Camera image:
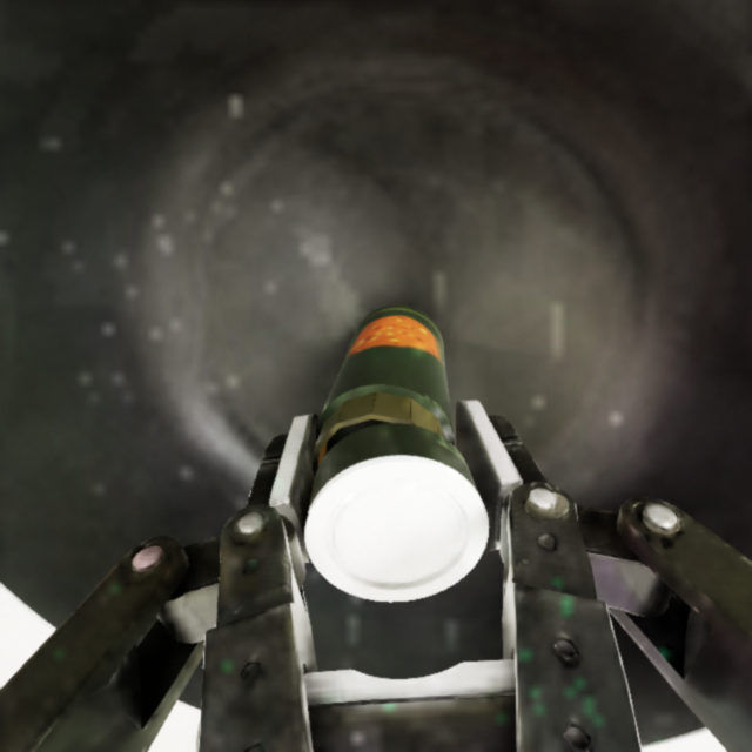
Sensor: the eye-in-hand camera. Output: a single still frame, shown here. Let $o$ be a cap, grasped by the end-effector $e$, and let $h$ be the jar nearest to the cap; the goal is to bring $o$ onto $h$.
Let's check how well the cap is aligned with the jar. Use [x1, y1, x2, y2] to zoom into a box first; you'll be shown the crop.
[240, 350, 500, 610]
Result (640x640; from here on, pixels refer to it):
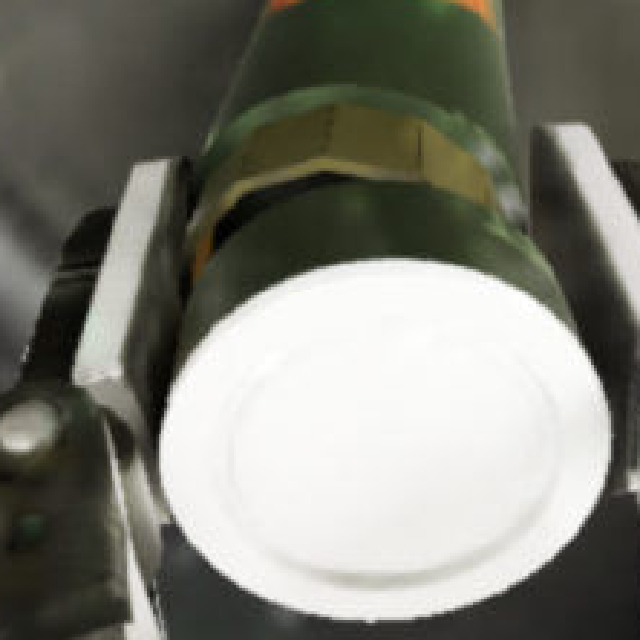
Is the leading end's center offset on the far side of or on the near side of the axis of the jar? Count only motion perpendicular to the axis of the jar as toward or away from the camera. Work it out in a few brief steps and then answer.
Leading end at (375, 353), jar at (344, 305)
Gap along the axis ≈ 4.3 mm
Pushed straight on, it lands at (378, 324)
Its miss has a component of 13.6 px to the far side
Scale that way ≈ 7.34 px/mm
Offset = 13.6 / 7.34 = 1.9 mm
So: Far side
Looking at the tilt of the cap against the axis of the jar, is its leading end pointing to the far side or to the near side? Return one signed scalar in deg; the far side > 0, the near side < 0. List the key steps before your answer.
If it were straight, the cap would be seen about 44° from end-on
It's seen about 39° from end-on
Its tail end leans 44 - 39 = 5° to the near side, so its leading end points to the far side
So: 5
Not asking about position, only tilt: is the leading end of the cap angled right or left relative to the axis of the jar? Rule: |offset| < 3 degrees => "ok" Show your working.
Leading end at (375, 353)
10 mm back along its center line: (382, 424)
If it were straight, that would be at (367, 431)
The difference has a component of 14.5 px right
At about 10.84 px/mm, that's 14.5 / 10.84 = 1.3 mm
Its tail end leans asin(1.3 / 10) = 7° that way, so its leading end points left
So: Left
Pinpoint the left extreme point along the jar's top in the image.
(175, 280)
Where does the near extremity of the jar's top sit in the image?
(361, 160)
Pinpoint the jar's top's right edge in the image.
(516, 330)
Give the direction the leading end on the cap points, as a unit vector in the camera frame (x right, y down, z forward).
[-0.03, -0.37, 0.93]
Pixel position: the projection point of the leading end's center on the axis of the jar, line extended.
(339, 334)
